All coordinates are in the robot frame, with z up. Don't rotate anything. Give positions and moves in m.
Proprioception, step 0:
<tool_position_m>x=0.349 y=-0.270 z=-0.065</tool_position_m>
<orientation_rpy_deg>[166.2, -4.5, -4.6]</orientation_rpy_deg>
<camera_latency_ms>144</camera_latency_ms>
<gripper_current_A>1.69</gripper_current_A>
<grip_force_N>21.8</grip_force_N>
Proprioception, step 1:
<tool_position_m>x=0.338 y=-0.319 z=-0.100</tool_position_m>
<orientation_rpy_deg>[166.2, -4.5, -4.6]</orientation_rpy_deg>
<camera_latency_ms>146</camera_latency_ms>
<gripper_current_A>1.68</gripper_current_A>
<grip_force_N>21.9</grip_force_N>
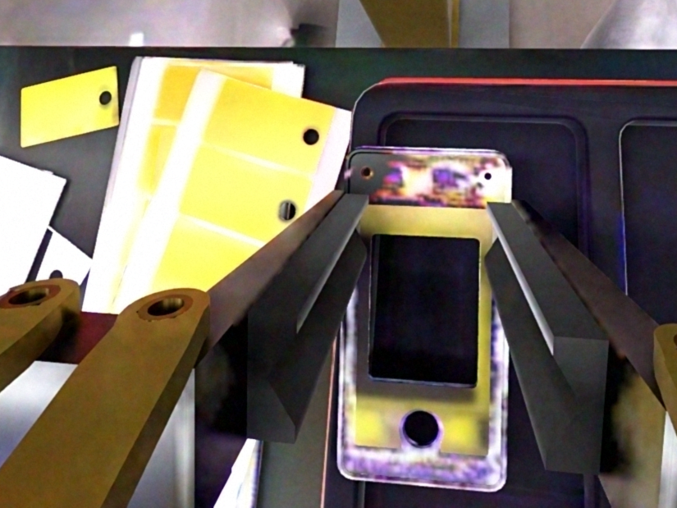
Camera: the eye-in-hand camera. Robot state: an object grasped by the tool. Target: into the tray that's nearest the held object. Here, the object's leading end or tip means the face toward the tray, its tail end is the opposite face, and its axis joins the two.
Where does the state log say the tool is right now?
x=0.338 y=-0.319 z=-0.100

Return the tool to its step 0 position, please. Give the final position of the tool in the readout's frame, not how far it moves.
x=0.349 y=-0.270 z=-0.065
